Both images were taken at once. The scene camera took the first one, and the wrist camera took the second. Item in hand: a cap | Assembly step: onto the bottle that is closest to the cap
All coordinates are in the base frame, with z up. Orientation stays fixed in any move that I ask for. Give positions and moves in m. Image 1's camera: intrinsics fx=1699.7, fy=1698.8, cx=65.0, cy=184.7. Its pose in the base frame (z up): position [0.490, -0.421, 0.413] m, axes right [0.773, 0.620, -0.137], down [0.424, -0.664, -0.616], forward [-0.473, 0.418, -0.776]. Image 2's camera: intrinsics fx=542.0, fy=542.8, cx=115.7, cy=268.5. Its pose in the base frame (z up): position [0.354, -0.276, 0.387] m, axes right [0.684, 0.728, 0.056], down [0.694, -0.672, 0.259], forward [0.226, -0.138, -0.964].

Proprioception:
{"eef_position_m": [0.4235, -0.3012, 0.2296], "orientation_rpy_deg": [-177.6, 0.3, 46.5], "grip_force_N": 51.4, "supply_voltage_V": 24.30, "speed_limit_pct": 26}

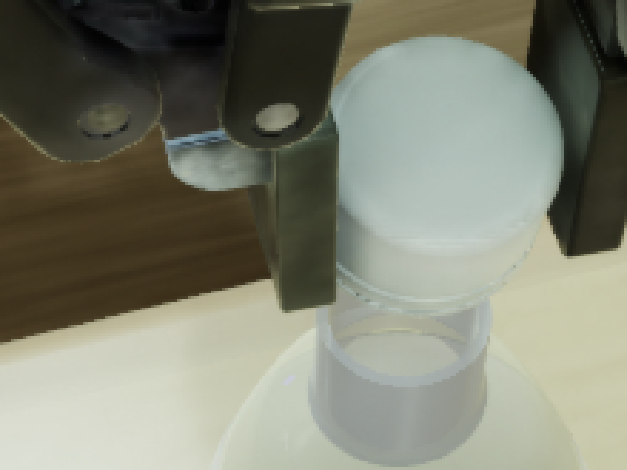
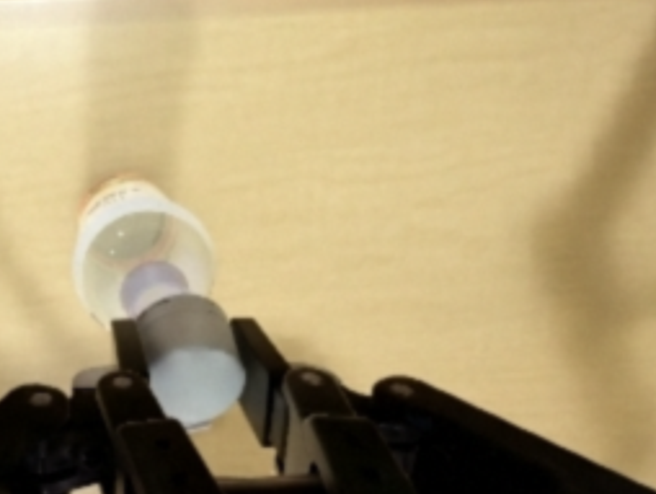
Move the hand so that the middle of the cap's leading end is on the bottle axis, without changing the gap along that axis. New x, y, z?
[0.4233, -0.3034, 0.2296]
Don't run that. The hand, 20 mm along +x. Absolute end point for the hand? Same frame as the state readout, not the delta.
[0.4435, -0.3012, 0.2296]
